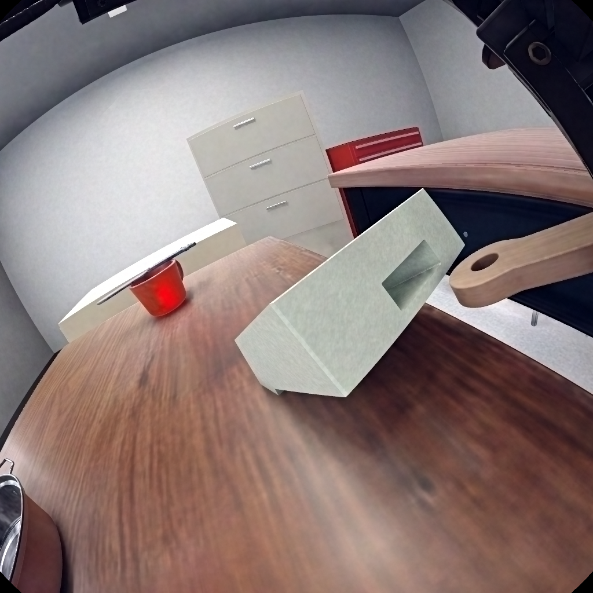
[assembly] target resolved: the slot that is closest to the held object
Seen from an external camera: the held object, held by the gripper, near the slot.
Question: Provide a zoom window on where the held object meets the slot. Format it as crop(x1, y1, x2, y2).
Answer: crop(253, 110, 593, 450)
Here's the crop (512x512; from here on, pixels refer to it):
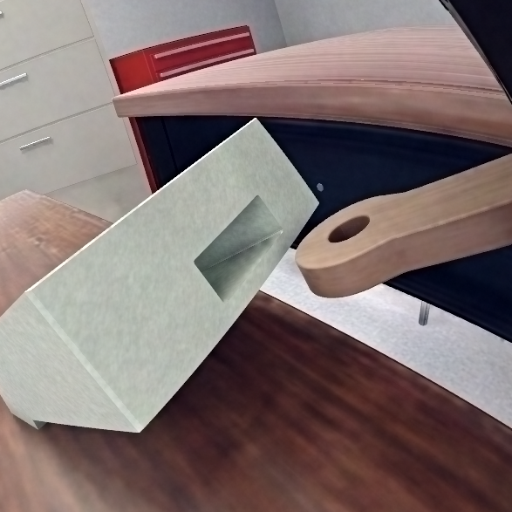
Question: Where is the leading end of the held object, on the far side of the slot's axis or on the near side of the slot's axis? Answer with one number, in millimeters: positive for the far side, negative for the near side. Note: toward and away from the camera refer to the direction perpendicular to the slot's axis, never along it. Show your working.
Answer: Leading end at (305, 258), slot at (244, 244)
Gap along the axis ≈ 5.6 mm
Pushed straight in, it lands at (287, 266)
Its miss has a component of 30.3 px to the far side
Scale that way ≈ 2.89 px/mm
Offset = 30.3 / 2.89 = 10.5 mm
So: 10.5
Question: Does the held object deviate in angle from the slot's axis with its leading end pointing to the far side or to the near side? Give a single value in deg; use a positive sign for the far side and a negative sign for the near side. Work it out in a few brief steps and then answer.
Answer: If it were straight, the held object would be seen about 56° from end-on
It's seen about 58° from end-on
Its back end leans 58 - 56 = 2° to the far side, so its leading end points to the near side
So: -2
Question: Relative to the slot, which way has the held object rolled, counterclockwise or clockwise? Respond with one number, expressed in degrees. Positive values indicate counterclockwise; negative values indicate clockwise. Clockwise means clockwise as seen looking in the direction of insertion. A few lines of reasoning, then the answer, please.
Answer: Across its leading end, its midline runs from (298, 244) to (312, 271)
Matched to the slot, that would run from (298, 244) to (312, 271)
So it's rolled about 0°
So: 0
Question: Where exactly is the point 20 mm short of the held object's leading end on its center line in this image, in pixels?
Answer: (388, 234)
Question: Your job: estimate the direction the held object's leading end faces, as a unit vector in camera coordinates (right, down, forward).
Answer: [-0.40, 0.18, 0.90]
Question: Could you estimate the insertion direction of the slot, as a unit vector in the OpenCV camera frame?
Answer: [-0.33, 0.27, 0.90]
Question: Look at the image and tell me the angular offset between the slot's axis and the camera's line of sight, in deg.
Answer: 49
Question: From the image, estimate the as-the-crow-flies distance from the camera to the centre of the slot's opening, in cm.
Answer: 8.8 cm
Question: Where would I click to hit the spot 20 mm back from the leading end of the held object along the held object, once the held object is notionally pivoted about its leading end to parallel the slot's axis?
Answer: (383, 223)
